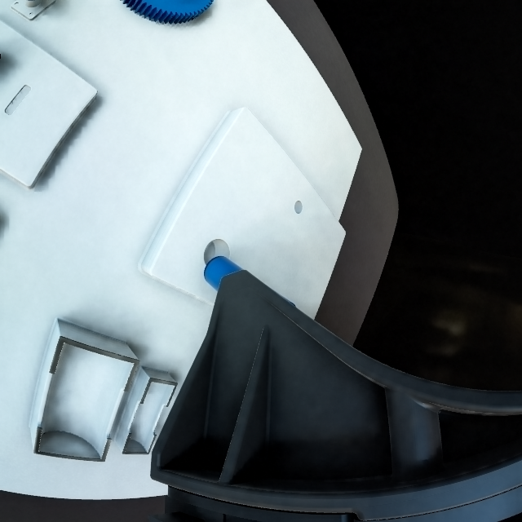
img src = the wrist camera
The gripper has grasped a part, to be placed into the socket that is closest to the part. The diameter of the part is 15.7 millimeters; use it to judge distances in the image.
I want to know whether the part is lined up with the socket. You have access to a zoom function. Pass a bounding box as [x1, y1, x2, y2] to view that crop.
[160, 210, 260, 310]
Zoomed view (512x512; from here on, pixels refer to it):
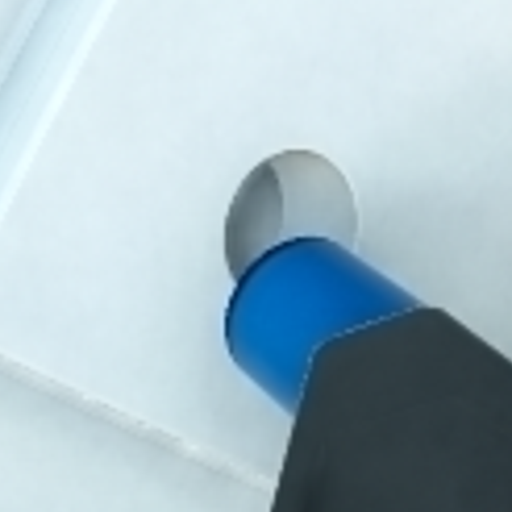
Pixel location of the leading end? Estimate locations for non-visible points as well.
(295, 310)
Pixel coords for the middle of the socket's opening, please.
(294, 231)
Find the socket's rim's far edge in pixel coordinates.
(354, 249)
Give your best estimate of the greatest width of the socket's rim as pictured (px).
164 px
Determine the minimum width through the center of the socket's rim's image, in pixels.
129 px
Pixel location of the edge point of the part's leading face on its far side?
(357, 327)
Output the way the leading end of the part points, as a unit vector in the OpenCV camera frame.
[-0.59, -0.35, 0.72]
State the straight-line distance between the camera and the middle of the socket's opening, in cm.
14.1 cm
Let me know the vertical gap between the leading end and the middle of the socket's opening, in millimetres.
7.6 mm
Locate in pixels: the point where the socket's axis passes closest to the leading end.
(338, 242)
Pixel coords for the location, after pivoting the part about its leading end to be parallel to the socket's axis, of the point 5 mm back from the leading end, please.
(326, 320)
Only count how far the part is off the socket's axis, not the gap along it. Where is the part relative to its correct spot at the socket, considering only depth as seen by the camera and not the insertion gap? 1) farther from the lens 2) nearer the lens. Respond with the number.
2
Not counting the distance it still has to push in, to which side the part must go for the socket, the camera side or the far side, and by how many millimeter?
To the far side, 3.0 mm.
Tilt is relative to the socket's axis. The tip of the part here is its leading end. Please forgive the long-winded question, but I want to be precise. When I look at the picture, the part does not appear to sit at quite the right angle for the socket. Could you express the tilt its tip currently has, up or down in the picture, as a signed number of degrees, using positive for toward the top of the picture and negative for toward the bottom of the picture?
+13°
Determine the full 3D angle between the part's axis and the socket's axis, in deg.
13 deg
